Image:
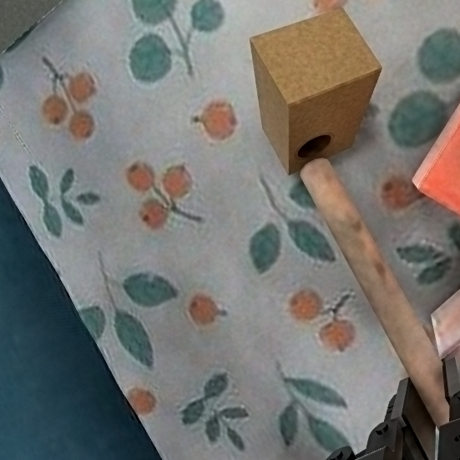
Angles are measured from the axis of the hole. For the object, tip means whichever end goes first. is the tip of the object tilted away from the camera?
no
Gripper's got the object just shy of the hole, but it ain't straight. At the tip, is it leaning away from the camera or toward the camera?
Toward
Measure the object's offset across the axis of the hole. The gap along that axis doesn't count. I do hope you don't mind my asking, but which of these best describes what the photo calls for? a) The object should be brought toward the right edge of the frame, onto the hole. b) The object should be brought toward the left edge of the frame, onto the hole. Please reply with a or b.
a
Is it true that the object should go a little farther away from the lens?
No
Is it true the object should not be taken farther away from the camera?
Yes
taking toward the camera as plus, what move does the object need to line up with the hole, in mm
+8 mm
